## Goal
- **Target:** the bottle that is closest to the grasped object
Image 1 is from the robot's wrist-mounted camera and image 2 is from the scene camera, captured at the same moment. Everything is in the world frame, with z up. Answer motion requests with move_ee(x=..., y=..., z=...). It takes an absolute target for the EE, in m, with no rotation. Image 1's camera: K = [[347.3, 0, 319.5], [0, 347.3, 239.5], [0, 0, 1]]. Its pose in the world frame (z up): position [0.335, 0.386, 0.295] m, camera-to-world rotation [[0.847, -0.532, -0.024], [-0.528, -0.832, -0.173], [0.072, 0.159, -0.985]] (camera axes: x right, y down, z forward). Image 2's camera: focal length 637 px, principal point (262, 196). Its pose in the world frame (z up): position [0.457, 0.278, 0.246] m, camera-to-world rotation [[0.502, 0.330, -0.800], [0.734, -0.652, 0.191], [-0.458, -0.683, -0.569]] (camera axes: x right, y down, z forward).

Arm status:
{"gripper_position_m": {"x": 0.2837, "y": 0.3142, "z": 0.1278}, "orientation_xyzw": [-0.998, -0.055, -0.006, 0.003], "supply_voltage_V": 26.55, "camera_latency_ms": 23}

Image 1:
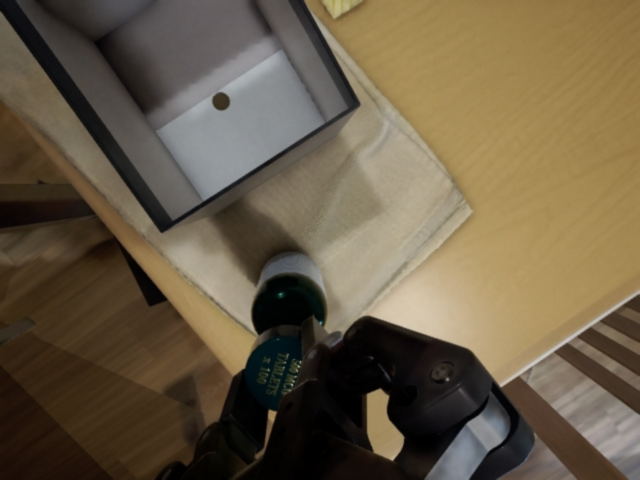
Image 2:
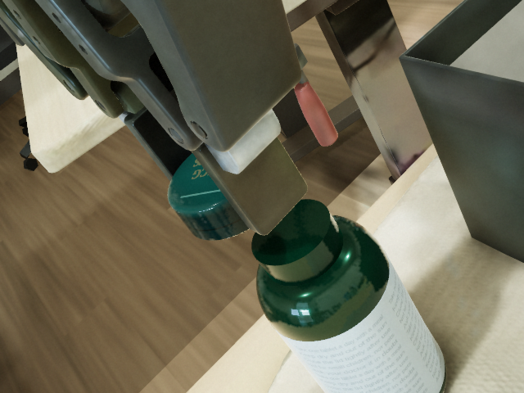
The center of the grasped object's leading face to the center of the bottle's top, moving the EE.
move_ee(x=0.2887, y=0.3208, z=0.1061)

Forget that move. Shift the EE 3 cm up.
move_ee(x=0.2837, y=0.3142, z=0.1578)

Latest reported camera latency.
23 ms
